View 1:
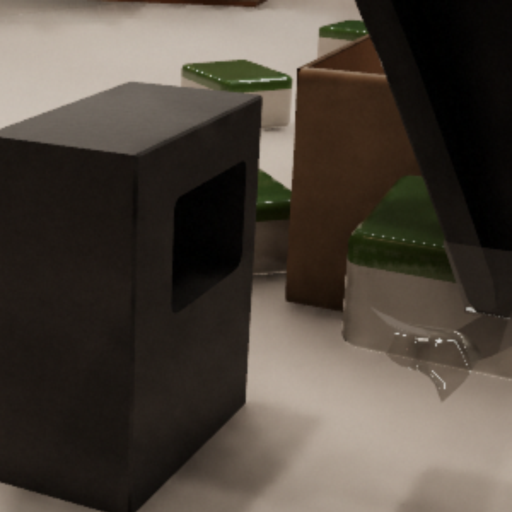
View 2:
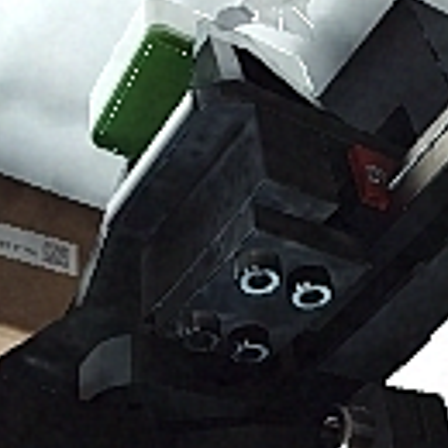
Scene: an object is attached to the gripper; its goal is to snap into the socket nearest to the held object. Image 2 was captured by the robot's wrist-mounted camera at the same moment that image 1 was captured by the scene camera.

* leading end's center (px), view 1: (368, 255)
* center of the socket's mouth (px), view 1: (210, 235)
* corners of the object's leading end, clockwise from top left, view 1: (398, 171), (389, 274), (336, 346), (344, 233)
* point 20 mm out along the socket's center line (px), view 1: (309, 251)
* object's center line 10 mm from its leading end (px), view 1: (424, 265)
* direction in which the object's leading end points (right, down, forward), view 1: [-0.88, -0.20, 0.44]
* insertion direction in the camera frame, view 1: [-0.87, -0.18, 0.46]
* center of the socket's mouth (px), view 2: (374, 172)
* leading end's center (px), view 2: (279, 132)
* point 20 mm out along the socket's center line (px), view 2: (313, 148)
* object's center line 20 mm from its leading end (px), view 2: (208, 103)
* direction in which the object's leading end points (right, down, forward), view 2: [0.85, 0.39, 0.35]
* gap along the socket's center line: 32 mm
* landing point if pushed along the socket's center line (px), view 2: (378, 172)
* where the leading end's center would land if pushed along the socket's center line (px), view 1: (207, 229)
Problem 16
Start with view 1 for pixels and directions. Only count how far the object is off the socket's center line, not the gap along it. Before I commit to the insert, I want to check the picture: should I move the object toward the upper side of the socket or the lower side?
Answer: Move it toward the lower side in the picture.
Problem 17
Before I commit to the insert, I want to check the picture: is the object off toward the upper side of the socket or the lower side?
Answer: It's off toward the upper side in the picture.
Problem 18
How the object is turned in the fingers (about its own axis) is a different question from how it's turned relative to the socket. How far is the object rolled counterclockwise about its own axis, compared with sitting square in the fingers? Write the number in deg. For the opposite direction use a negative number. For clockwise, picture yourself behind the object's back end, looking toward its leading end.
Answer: 7
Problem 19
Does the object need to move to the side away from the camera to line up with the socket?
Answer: Yes
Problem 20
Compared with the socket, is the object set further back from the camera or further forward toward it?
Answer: Further forward
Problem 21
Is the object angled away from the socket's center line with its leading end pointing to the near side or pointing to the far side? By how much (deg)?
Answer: near side, 1 degree
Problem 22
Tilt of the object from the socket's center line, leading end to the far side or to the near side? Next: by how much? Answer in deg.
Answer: near side, 1 degree
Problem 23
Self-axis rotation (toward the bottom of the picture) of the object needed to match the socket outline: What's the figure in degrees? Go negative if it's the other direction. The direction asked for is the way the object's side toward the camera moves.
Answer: -6
